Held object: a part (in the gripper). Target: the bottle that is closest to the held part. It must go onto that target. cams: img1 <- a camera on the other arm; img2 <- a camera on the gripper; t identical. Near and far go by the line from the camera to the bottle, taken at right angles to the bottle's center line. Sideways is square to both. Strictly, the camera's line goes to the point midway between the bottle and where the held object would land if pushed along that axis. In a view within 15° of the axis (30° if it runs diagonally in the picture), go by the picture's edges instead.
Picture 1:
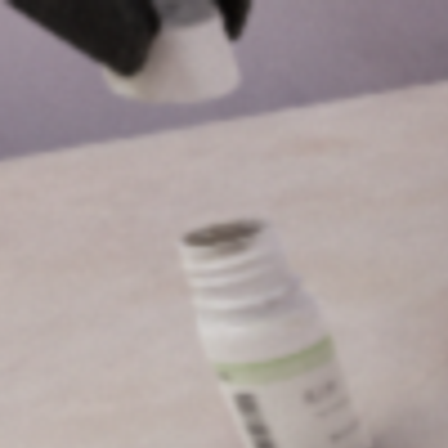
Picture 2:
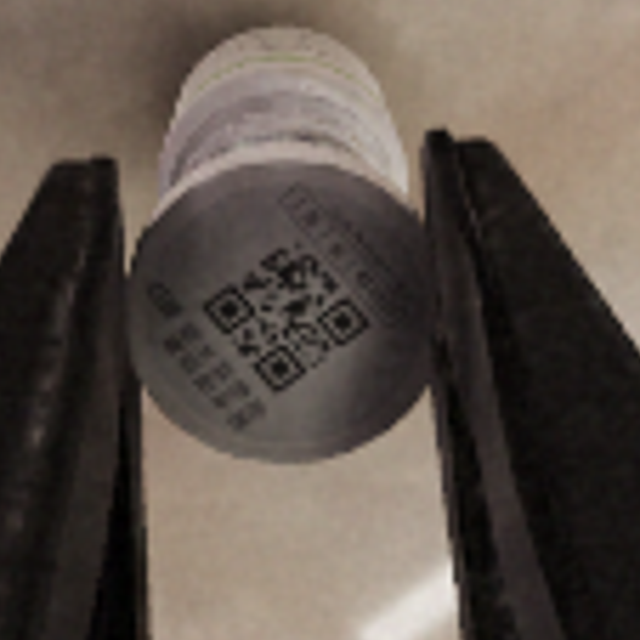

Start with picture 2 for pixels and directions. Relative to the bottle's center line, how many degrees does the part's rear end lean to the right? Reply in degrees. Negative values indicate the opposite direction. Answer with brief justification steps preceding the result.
Leading end at [285, 290]
10 mm back along its center line: [286, 312]
If it were straight, that would be at [287, 334]
The difference has a component of 0.3 px to the left
At about 13.04 px/mm, that's 0.3 / 13.04 = 0.0 mm
Its rear end leans asin(0.0 / 10) = 0° that way
=> 0

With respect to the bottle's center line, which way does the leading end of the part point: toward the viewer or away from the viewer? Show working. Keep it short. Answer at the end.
Leading end at [285, 290]
10 mm back along its center line: [286, 312]
If it were straight, that would be at [287, 334]
The difference has a component of 20.5 px toward the viewer
At about 11.42 px/mm, that's 20.5 / 11.42 = 1.8 mm
Its rear end leans asin(1.8 / 10) = 10° that way, so its leading end points away from the viewer
=> Away

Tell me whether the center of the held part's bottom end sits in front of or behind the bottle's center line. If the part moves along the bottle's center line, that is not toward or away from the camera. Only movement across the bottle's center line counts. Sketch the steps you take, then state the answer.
Picture 2: leading end at [285, 290], bottle at [284, 230]
Picture 1: leading end at [174, 81], bottle at [224, 232]
Let g be the gap along the axis, d the offset away from picture 2's camera, and s the offset to the right in picture 2
s ≈ 0.0 mm
In picture 2 it looks 5.3 mm out along the axis: 0.31 g + 0.95 d = 5.3
In picture 1 it looks 25.2 mm out along the axis: 0.98 g + 0.14 d - 0.11 s = 25.2
Solving: g = 26.1 mm, d = -2.9 mm
=> In front

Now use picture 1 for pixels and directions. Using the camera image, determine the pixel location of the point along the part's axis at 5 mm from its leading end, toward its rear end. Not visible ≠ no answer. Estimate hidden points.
[165, 50]

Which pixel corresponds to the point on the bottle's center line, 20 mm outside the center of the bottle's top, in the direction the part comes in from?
[179, 118]

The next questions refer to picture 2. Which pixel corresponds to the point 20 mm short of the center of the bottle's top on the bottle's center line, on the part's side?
[285, 297]

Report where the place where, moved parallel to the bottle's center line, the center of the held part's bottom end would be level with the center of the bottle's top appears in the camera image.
[283, 203]

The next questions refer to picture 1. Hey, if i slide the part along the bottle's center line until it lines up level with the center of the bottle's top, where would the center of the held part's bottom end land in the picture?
[234, 232]

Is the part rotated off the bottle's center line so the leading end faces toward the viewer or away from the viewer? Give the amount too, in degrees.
Away, 8°

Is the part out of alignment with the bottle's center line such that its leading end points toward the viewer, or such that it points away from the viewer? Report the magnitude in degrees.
Away, 8°

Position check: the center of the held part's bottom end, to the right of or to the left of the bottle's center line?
Right

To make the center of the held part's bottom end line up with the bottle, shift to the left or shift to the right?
Left
